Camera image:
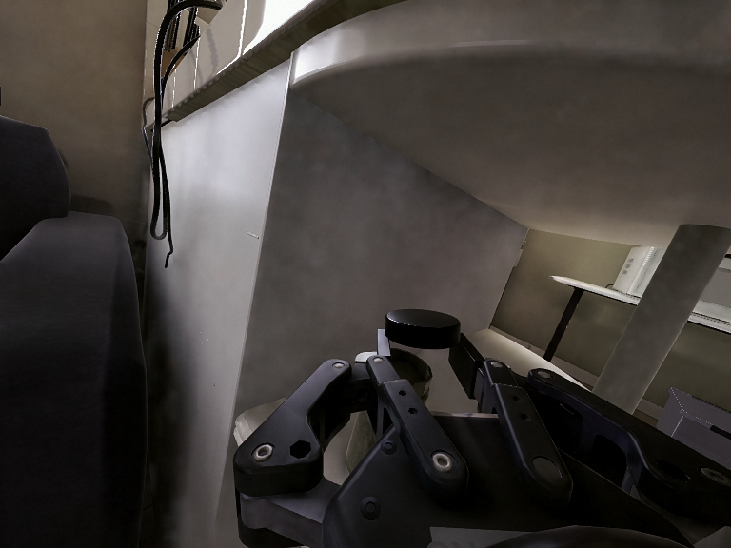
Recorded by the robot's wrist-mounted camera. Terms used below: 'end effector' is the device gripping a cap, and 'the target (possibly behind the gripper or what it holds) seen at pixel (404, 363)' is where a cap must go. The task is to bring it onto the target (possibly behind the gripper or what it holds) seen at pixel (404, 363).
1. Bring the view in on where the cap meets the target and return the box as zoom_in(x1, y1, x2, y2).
zoom_in(360, 300, 530, 470)
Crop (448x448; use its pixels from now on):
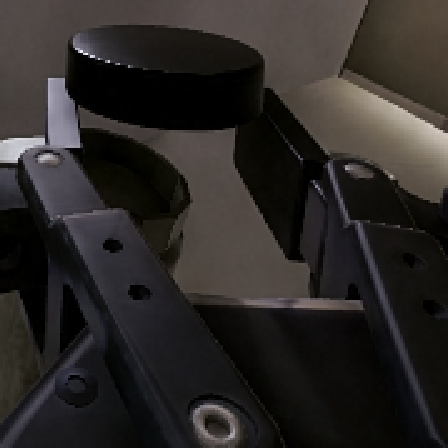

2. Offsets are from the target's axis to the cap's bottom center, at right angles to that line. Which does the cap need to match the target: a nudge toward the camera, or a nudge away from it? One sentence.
It needs a nudge away from the camera.

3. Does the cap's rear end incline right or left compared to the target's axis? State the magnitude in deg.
left, 14.2°

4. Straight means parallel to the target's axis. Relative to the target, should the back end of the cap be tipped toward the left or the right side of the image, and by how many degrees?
Toward the right side, 14.2 degrees

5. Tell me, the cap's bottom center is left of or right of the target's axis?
right

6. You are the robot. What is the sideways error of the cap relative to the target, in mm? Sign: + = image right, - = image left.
+4.2 mm

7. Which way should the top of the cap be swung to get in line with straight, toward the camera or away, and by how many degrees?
Toward the camera, 3.9°

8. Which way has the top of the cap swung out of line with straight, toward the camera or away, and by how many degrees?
Away from the camera, 3.9°
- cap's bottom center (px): [160, 95]
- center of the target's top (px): [117, 169]
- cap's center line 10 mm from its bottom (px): [162, 53]
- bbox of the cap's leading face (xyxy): [65, 67, 262, 132]
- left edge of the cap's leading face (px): [66, 82]
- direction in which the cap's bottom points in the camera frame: [-0.04, 1.00, 0.09]
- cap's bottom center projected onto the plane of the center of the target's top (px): [127, 193]
